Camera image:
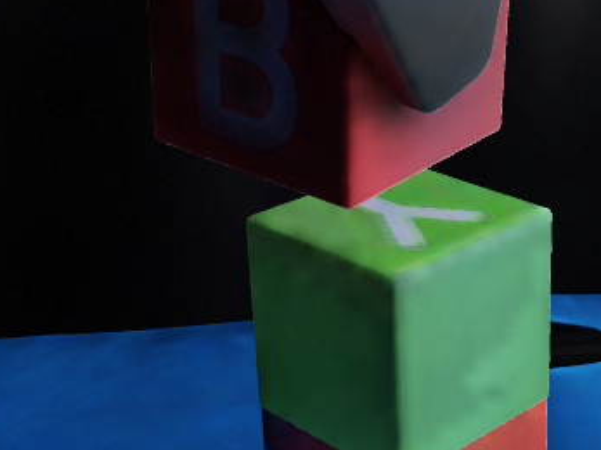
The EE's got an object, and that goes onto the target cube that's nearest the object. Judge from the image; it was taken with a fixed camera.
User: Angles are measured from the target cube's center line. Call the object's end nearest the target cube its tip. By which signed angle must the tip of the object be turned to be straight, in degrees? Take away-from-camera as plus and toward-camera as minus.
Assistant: -4°
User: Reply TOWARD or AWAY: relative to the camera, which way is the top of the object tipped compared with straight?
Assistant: TOWARD
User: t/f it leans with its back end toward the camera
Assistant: true
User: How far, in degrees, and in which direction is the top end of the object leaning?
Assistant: 3° to the right
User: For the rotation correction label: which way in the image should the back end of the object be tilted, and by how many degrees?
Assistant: Left, 3°
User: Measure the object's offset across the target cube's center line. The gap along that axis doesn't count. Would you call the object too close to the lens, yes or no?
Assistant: Yes
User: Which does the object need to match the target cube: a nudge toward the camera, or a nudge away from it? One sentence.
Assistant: It needs a nudge away from the camera.
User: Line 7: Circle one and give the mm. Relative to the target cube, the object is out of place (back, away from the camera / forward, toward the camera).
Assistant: Forward, toward the camera, 14.4 mm
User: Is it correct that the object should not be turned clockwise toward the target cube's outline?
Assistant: No
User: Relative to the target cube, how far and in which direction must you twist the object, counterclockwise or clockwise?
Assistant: Twist it 9° clockwise.
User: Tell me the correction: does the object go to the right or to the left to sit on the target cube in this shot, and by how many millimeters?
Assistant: To the right, 8.1 millimeters
